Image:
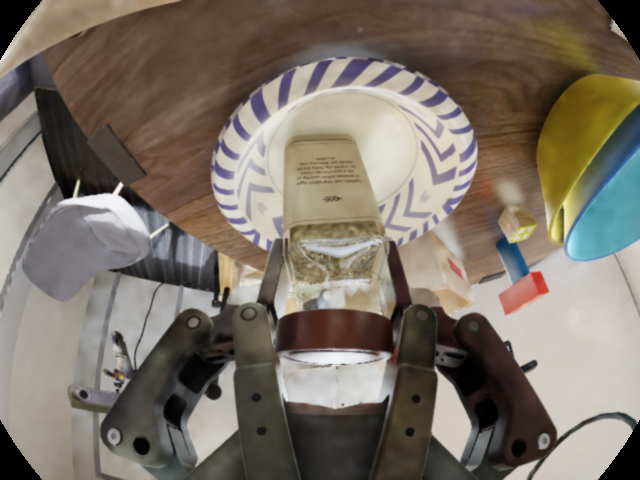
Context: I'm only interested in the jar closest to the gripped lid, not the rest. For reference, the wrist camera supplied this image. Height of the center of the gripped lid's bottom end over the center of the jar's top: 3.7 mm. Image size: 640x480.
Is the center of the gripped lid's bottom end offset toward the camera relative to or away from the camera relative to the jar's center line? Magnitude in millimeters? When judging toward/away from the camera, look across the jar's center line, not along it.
Toward, 6.2 mm
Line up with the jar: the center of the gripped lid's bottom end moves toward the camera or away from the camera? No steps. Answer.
Away
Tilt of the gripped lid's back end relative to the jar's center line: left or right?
Left
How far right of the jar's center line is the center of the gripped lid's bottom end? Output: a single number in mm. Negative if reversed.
-3.4
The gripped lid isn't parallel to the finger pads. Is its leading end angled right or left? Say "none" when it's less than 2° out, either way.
none
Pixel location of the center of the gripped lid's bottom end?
[334, 326]
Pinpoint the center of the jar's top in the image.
[342, 321]
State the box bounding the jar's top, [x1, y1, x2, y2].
[296, 304, 388, 332]
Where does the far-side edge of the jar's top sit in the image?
[343, 331]
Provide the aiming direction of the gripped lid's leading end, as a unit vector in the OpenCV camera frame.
[0.04, -0.82, 0.57]
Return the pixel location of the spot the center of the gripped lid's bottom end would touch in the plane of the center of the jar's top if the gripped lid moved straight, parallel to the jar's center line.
[333, 317]
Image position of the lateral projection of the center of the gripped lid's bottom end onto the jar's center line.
[343, 329]
